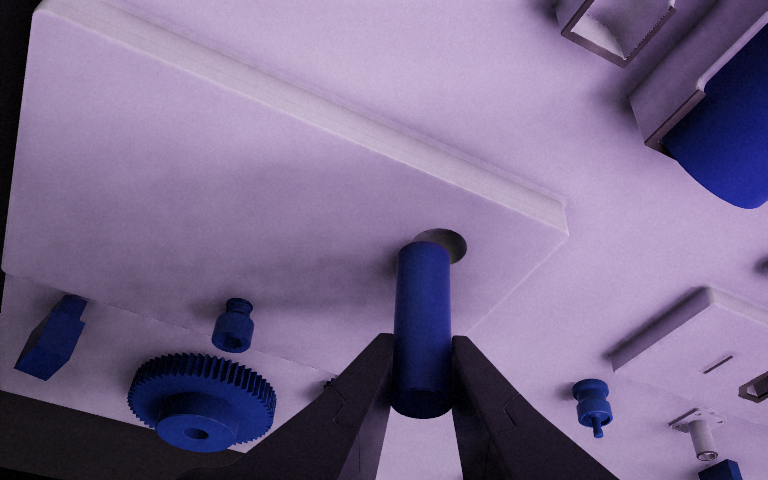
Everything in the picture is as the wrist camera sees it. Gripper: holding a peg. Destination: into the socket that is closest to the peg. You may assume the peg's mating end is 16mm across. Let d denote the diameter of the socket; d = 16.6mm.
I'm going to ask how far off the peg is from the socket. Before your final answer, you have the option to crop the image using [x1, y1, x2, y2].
[330, 180, 600, 450]
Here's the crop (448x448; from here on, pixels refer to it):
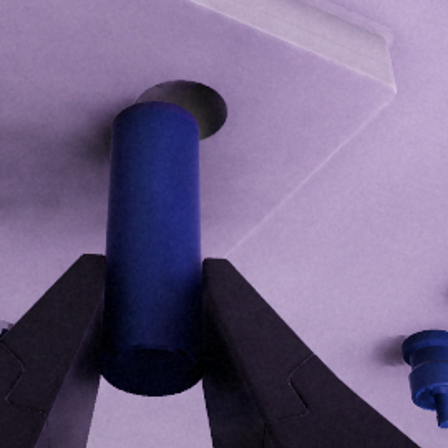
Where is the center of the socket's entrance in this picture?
x=179, y=113
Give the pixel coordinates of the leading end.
x=155, y=128
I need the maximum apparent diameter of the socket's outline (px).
93 px
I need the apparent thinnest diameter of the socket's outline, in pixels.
63 px
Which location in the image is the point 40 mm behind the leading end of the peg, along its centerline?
x=151, y=320
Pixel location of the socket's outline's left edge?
x=133, y=113
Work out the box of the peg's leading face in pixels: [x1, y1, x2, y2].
[111, 99, 199, 156]
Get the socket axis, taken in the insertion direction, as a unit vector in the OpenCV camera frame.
[0.05, -0.73, 0.69]
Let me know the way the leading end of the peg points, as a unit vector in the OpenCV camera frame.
[0.06, -0.74, 0.67]
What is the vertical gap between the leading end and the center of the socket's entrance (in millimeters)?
1.0 mm
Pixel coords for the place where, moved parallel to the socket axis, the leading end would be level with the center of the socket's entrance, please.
x=155, y=124
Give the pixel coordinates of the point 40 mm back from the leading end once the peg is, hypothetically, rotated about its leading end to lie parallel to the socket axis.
x=153, y=316
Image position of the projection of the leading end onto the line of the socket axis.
x=180, y=117
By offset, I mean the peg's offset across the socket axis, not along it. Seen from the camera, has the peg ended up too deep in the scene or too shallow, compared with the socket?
Too deep
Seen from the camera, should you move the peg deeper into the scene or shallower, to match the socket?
Shallower
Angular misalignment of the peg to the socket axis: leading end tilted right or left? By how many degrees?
0°
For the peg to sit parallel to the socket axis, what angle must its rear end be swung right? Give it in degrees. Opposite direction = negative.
0
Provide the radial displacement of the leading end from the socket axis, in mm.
5.3 mm
